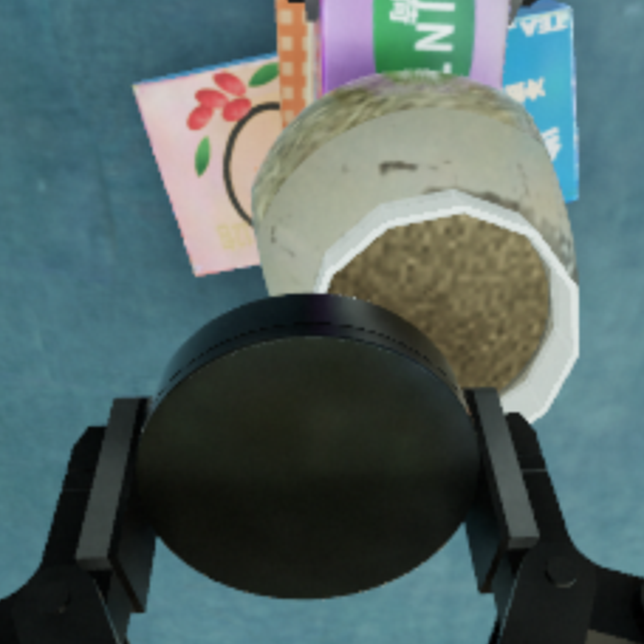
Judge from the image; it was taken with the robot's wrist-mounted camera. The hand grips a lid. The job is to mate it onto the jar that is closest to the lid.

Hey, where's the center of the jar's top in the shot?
(443, 347)

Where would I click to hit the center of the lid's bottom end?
(310, 434)

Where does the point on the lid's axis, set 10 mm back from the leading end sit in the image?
(311, 464)

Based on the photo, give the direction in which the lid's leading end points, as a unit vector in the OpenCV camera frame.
[-0.09, -0.55, 0.83]

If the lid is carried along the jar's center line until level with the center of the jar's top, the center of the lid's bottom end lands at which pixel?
(311, 416)

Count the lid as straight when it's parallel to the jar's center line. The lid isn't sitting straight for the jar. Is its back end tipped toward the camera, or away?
Away

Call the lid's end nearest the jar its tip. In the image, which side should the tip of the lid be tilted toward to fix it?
Right

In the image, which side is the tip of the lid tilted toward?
Left

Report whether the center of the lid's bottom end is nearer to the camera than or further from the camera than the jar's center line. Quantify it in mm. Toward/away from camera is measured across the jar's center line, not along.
Further, 13 mm

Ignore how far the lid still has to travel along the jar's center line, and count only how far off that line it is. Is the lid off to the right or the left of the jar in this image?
The left

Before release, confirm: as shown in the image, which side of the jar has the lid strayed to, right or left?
Left
